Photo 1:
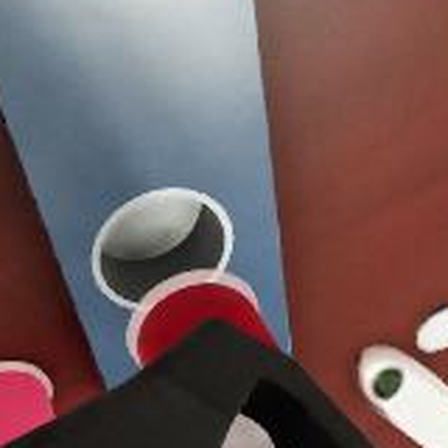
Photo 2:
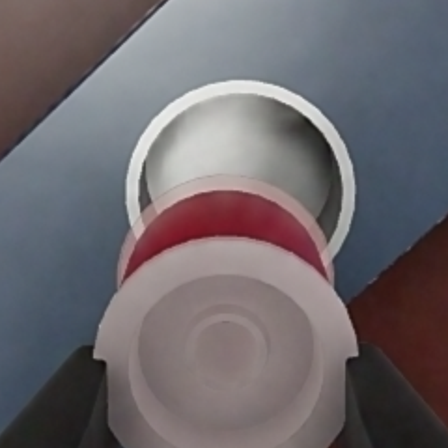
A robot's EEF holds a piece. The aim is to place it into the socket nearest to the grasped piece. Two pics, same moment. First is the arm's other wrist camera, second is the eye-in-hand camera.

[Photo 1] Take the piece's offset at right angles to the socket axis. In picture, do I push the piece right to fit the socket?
Yes
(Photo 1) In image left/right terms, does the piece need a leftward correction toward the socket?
No
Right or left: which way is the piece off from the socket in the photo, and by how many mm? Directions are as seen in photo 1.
Left, 0.6 mm
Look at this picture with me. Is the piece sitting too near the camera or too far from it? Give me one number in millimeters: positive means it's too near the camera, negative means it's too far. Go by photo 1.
+3.9 mm
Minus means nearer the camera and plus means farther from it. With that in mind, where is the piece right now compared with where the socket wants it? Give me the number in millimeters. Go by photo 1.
-3.9 mm
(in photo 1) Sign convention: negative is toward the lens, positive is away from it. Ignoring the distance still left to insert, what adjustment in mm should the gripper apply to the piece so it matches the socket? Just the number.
3.9
